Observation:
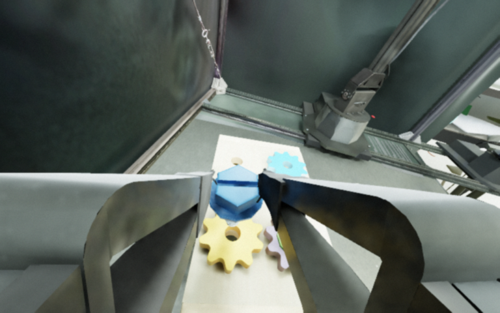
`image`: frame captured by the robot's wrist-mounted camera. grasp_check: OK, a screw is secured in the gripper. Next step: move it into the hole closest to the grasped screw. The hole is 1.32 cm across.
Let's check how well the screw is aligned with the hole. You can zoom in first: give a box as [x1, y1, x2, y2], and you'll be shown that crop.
[170, 180, 270, 280]
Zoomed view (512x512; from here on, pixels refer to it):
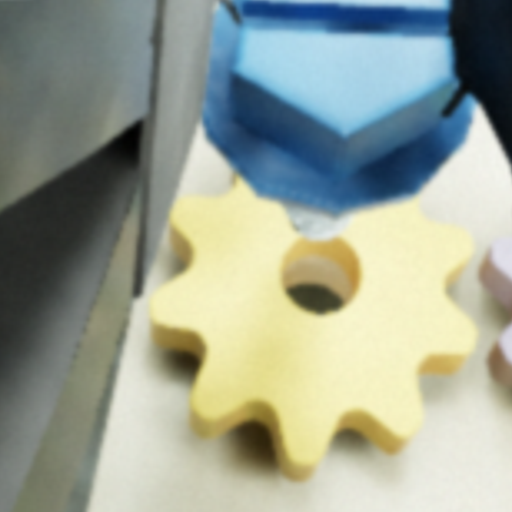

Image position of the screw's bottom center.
[321, 207]

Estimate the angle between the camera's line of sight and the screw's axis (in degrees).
19

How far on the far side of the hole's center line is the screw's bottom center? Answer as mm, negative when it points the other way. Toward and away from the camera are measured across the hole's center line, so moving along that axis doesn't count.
3.7

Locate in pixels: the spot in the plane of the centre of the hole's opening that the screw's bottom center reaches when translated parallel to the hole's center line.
[310, 245]

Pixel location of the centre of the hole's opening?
[321, 271]

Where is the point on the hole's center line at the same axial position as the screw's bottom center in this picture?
[332, 234]

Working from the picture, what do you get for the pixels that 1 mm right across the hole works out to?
6.1

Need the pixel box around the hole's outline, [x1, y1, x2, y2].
[280, 232, 361, 313]

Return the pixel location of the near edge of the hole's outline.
[309, 312]

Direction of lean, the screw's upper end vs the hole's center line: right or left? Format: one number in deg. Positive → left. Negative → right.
2

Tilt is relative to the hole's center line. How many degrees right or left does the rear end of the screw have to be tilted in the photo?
2° right.

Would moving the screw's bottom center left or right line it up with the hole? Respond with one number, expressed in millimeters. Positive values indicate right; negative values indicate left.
2.9

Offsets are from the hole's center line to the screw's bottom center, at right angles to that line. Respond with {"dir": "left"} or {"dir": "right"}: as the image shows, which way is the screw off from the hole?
{"dir": "left"}

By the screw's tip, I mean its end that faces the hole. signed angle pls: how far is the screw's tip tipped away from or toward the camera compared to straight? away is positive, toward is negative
+9°
